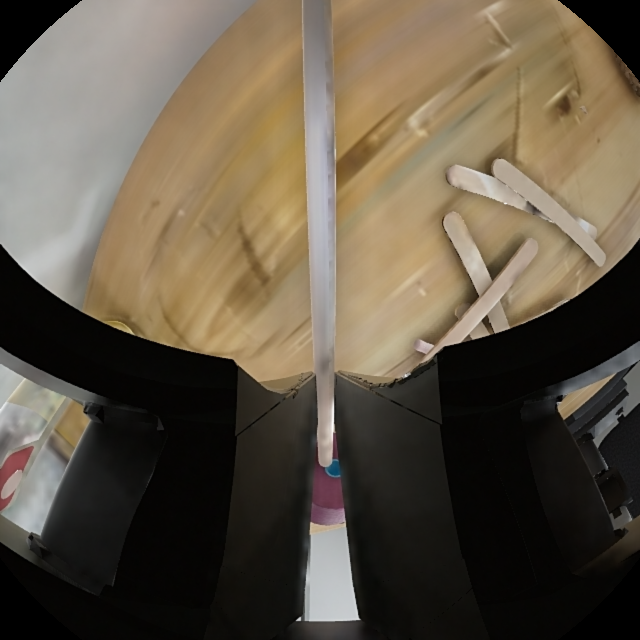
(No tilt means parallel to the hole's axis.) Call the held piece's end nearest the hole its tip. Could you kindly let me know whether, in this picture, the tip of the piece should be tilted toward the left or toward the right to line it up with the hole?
The tip should be tilted toward the left.
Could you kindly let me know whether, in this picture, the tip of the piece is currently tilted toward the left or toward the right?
The tip is tilted toward the right.
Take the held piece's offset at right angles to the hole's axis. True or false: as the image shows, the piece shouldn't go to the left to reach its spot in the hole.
True
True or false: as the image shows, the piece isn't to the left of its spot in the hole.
False
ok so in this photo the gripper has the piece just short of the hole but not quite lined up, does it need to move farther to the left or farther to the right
farther to the right
